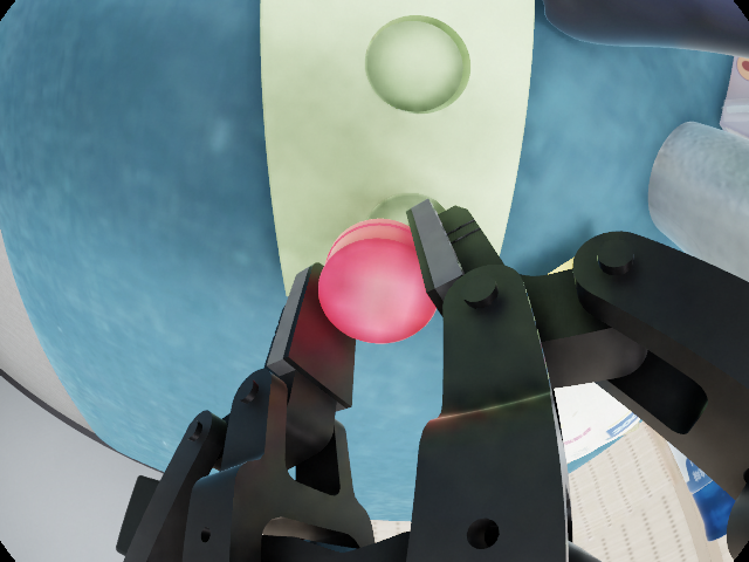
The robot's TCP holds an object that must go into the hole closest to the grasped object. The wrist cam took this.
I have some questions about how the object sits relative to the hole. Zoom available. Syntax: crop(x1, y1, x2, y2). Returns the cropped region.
crop(260, 130, 480, 350)
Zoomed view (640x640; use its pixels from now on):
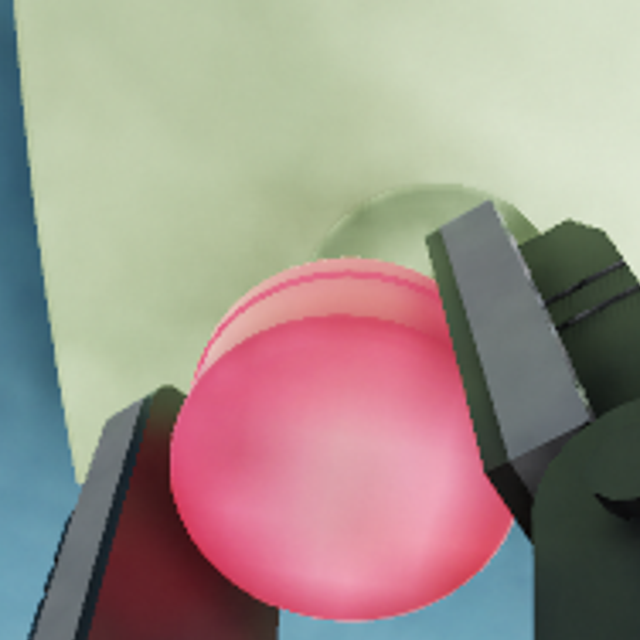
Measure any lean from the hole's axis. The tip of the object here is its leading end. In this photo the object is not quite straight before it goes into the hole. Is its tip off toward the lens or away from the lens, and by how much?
Away from the lens, 6°
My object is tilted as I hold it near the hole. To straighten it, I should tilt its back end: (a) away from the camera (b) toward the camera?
a
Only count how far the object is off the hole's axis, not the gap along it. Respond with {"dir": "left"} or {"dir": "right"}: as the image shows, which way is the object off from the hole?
{"dir": "left"}
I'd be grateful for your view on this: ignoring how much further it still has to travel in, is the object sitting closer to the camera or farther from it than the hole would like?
closer
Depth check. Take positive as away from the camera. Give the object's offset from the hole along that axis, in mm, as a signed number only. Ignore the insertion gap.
-4
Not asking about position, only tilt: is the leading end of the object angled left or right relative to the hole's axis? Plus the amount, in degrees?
Right, 3°
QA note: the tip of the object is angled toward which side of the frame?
Right
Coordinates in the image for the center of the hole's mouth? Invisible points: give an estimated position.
(432, 307)
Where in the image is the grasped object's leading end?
(352, 408)
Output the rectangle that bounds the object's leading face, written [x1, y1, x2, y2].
[197, 256, 510, 538]
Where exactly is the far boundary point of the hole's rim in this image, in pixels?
(444, 415)
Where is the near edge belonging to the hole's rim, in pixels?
(417, 184)
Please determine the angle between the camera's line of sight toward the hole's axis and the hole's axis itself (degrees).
27°
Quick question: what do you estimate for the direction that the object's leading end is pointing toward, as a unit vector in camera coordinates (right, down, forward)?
[0.07, -0.48, 0.87]
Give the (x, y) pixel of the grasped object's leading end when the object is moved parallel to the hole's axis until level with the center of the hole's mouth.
(346, 290)
